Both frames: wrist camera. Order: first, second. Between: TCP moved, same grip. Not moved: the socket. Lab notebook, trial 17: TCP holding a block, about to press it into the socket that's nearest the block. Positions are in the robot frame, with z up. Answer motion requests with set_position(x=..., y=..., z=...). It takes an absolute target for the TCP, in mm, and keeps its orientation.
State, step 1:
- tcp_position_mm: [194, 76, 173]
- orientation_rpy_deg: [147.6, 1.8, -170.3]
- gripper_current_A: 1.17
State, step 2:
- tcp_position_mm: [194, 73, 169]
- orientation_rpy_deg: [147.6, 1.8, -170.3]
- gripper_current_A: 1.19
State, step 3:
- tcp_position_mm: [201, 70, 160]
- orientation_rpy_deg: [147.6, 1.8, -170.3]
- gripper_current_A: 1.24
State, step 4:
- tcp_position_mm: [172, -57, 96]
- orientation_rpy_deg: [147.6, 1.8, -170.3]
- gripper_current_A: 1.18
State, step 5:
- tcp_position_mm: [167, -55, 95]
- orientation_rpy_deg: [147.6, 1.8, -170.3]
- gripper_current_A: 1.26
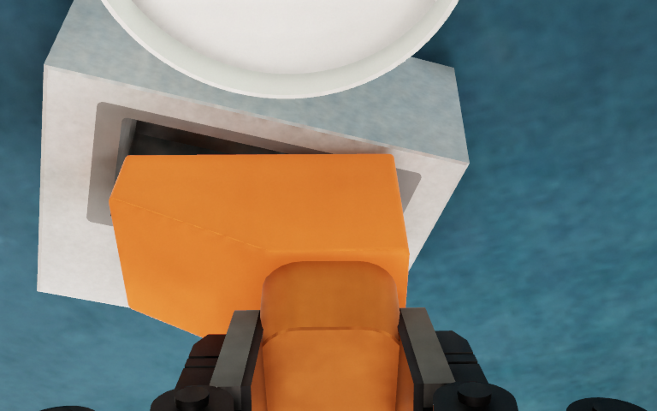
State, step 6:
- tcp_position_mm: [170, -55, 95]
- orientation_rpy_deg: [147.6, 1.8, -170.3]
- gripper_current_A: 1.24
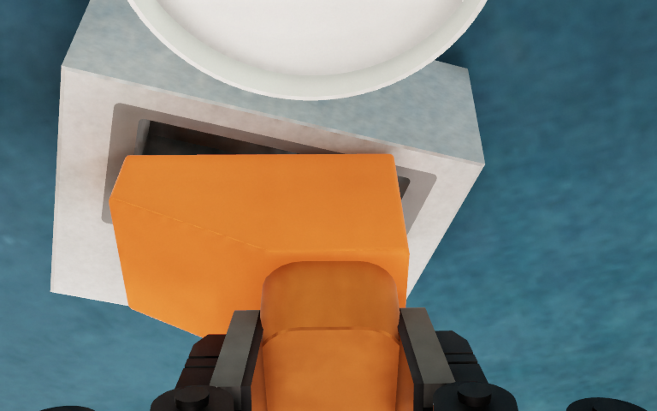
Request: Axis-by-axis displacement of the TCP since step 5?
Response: [3, 0, 0]
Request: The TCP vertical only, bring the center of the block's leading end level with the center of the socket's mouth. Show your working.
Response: Now at [170, -55, 95]
Move by [0, 0, -5]
x: 170 + 0 = 170
y: -55 + 0 = -55
z: 95 - 5 = 90
Final answer: set_position(x=170, y=-55, z=90)
